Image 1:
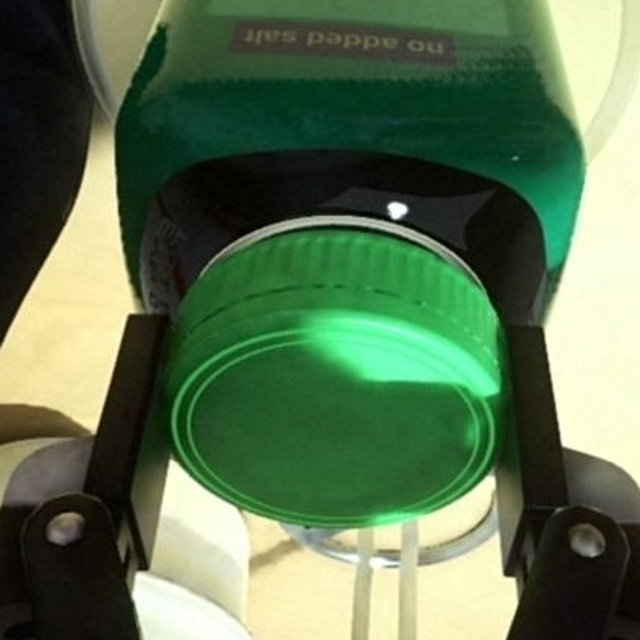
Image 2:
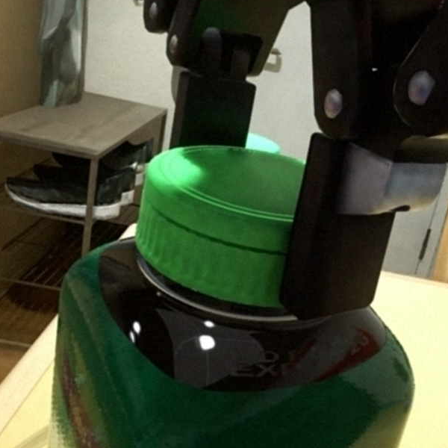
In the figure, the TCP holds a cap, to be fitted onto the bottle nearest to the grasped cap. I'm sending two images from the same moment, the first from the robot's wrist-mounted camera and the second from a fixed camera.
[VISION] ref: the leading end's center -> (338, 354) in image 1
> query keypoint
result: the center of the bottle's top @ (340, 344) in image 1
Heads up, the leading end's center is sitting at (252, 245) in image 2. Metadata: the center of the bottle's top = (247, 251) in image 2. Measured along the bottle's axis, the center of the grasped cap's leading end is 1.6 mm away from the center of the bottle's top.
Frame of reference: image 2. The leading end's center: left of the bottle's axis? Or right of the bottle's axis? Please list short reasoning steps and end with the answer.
Leading end at (252, 245), bottle at (247, 251)
Gap along the axis ≈ 1.6 mm
Pushed straight on, it lands at (251, 250)
Its miss has a component of 3.5 px right
Scale that way ≈ 3.83 px/mm
Offset = 3.5 / 3.83 = 0.9 mm
Final answer: Right
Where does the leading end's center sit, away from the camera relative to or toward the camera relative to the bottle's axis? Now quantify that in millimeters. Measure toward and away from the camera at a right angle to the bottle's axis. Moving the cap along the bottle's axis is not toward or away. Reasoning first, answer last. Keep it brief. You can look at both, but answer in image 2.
Image 2: leading end at (252, 245), bottle at (247, 251)
Image 1: leading end at (338, 354), bottle at (340, 344)
Let g be the gap along the axis, d the offset away from image 2's camera, and s the offset to the right in image 2
s ≈ 0.9 mm
In image 2 it looks 1.7 mm out along the axis: 0.9 g + 0.43 d = 1.7
In image 1 it looks -0.1 mm across the axis (right is positive): 0.83 d - 0.55 s = -0.1
Solving: g = 1.7 mm, d = 0.5 mm
Final answer: 0.5 mm away
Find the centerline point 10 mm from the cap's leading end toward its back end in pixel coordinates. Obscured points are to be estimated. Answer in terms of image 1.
(336, 397)
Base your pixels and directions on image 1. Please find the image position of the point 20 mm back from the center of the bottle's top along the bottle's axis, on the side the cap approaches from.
(334, 433)
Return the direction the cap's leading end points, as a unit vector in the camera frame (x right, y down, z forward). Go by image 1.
[0.02, -0.69, 0.73]
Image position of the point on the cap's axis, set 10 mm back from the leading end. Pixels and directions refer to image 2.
(259, 210)
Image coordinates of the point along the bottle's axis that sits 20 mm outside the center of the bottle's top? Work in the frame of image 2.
(262, 179)
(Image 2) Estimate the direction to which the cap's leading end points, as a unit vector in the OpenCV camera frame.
[-0.21, 0.93, 0.29]
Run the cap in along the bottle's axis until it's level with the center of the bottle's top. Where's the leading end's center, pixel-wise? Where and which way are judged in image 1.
(339, 347)
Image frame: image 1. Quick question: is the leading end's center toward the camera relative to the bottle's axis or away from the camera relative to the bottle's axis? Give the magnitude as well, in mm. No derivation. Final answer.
1.0 mm away
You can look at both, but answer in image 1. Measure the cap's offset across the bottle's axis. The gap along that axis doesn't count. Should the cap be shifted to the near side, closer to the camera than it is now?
Yes
